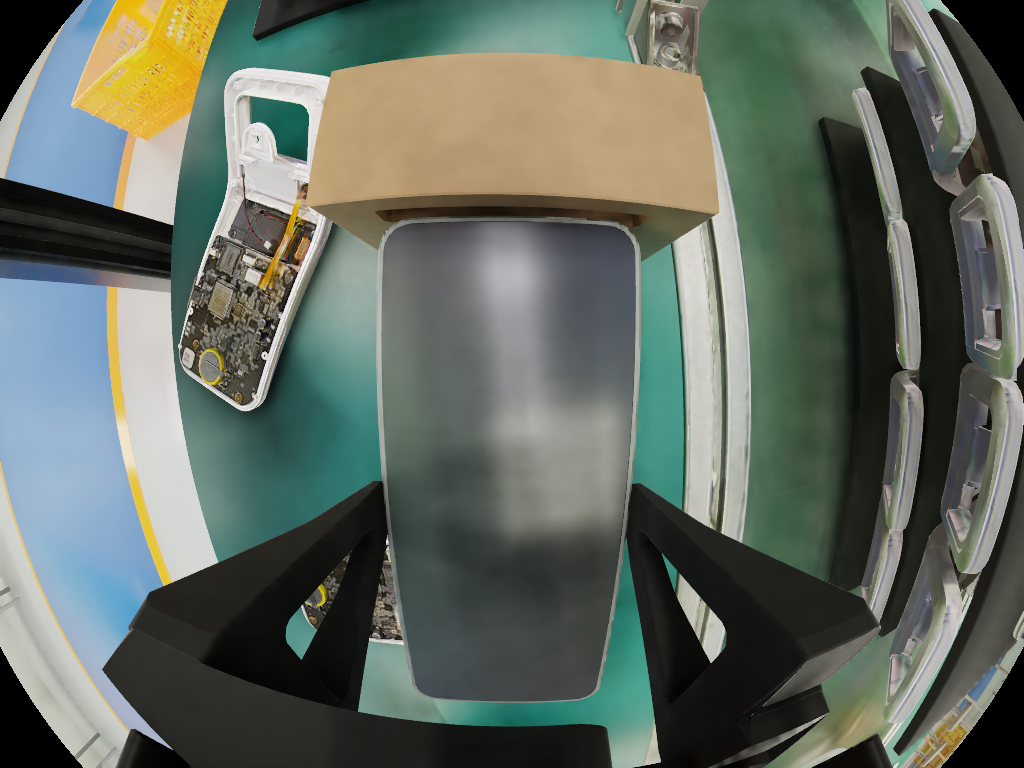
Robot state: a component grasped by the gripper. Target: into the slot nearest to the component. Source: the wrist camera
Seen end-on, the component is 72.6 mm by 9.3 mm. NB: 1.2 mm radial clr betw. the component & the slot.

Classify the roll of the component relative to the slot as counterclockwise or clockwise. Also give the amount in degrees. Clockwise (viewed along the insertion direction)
Clockwise, 1 deg

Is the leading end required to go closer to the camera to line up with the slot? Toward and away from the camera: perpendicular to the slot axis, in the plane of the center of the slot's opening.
Yes

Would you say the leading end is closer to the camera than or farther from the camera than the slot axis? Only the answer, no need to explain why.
Farther

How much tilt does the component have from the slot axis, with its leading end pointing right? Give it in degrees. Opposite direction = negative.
-1

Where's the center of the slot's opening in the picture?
(510, 213)

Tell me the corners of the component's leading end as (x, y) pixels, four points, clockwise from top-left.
(393, 218), (626, 220), (618, 229), (401, 227)

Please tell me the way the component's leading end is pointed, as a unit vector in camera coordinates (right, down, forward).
[0.01, -0.99, -0.11]

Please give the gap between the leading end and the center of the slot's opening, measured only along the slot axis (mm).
1 mm

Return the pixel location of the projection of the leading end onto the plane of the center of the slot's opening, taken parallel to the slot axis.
(509, 215)
